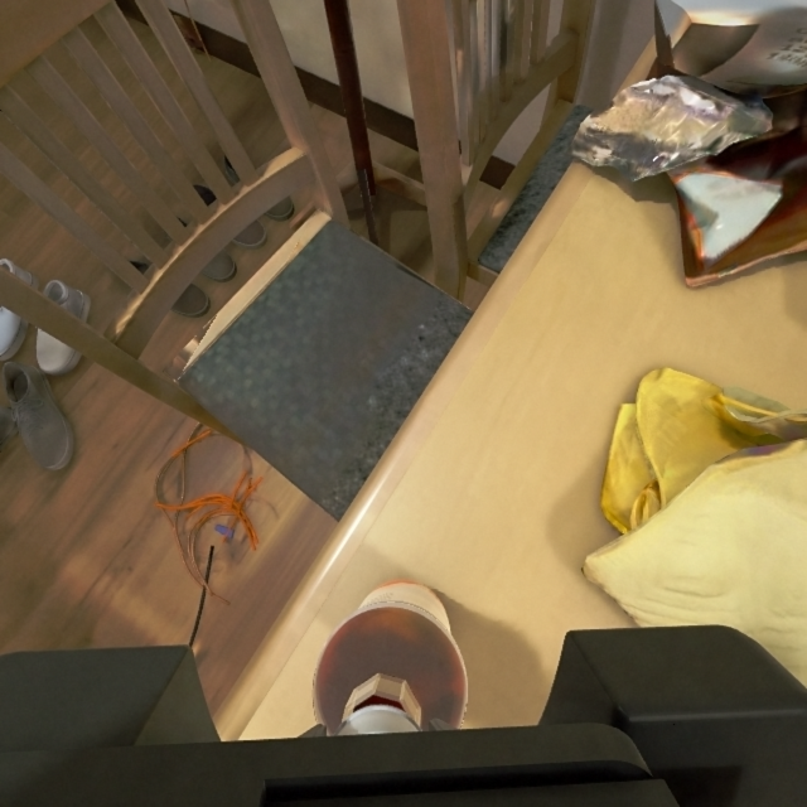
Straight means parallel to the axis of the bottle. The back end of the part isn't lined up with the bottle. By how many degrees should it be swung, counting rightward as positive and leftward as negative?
-5.0°

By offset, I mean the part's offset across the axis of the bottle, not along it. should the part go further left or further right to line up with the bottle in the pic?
further left

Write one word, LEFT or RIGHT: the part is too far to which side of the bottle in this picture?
RIGHT

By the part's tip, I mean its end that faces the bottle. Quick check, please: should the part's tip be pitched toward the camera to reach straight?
Yes

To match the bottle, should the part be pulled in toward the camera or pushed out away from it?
Pulled in

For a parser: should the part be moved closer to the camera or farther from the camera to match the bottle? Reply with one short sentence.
It should be moved closer to the camera.
